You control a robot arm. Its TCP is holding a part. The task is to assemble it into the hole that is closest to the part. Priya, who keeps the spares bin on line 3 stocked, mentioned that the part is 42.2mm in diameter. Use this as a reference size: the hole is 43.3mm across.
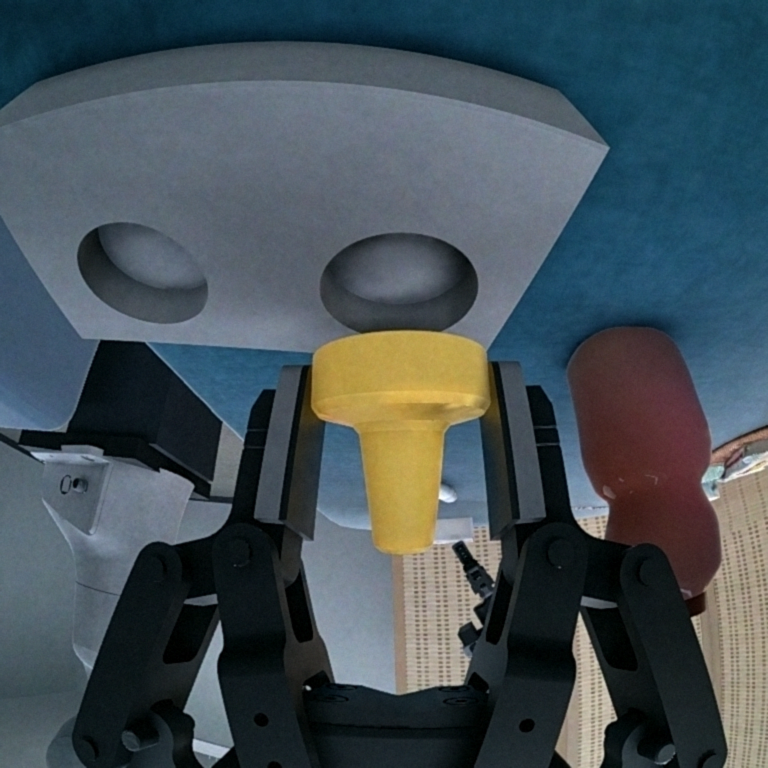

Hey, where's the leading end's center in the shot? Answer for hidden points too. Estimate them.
(400, 357)
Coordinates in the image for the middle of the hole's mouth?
(399, 293)
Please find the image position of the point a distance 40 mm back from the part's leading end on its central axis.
(402, 526)
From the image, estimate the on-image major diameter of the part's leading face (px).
173 px
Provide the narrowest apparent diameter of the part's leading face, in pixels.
46 px
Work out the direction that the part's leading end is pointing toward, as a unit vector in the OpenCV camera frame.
[-0.01, -0.98, 0.19]
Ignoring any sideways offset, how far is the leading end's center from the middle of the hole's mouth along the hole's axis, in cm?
2.03 cm
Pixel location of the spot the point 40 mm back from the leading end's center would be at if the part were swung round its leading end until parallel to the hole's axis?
(401, 527)
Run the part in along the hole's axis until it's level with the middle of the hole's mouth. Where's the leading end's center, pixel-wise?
(399, 294)
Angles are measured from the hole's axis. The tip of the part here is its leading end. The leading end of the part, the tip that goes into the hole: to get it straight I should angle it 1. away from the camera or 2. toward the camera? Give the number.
1
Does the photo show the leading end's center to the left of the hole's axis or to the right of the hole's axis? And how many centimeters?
Left, 0.02 cm
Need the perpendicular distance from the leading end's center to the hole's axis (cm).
0.03 cm
